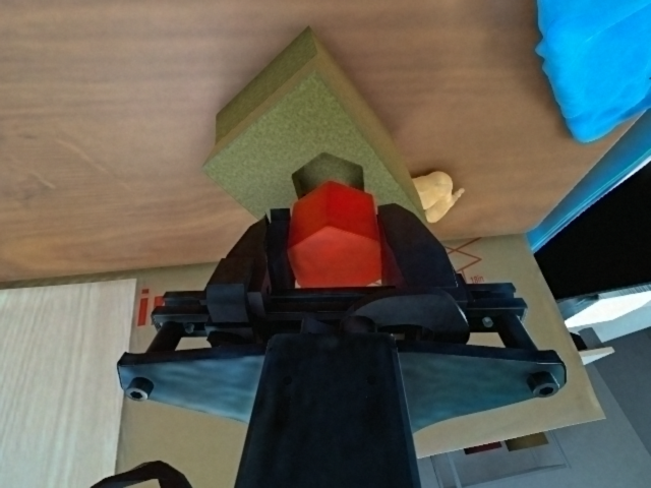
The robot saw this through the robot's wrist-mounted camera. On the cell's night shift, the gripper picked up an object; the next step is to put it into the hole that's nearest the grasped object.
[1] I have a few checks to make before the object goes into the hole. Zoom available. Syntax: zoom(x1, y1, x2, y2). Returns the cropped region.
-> zoom(240, 100, 430, 290)
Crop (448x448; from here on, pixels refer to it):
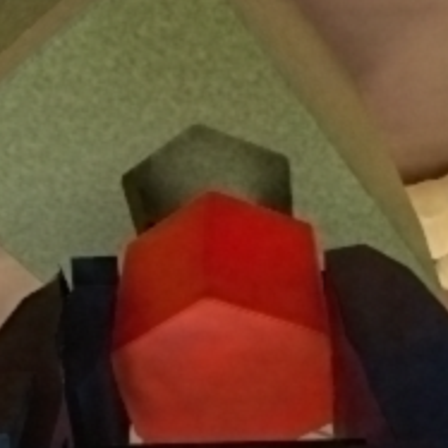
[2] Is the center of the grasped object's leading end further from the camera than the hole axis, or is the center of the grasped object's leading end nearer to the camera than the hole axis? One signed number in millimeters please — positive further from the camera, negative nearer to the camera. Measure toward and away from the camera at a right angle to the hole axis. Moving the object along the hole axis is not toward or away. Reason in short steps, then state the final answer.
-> Leading end at (225, 277), hole at (210, 208)
Gap along the axis ≈ 24.4 mm
Pushed straight in, it lands at (225, 199)
Its miss has a component of 8.5 px nearer to the camera
Scale that way ≈ 4.49 px/mm
Offset = 8.5 / 4.49 = 1.9 mm
=> -1.9
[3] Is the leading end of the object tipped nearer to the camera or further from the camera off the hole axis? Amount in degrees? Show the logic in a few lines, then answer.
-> If it were straight, the object would be seen about 37° from end-on
It's seen about 38° from end-on
Its back end leans 38 - 37 = 1° further from the camera, so its leading end points nearer to the camera
=> 1 deg nearer
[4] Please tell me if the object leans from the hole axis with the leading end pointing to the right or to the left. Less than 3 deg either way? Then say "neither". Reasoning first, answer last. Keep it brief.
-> Leading end at (225, 277)
20 mm back along its center line: (224, 359)
If it were straight, that would be at (224, 358)
The difference has a component of 0.5 px to the right
At about 6.7 px/mm, that's 0.5 / 6.7 = 0.1 mm
Its back end leans asin(0.1 / 20) = 0° that way
=> neither
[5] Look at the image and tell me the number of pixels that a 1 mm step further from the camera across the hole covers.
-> 4.4
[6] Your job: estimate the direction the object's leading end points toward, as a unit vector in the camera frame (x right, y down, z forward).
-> [0.02, -0.68, 0.74]
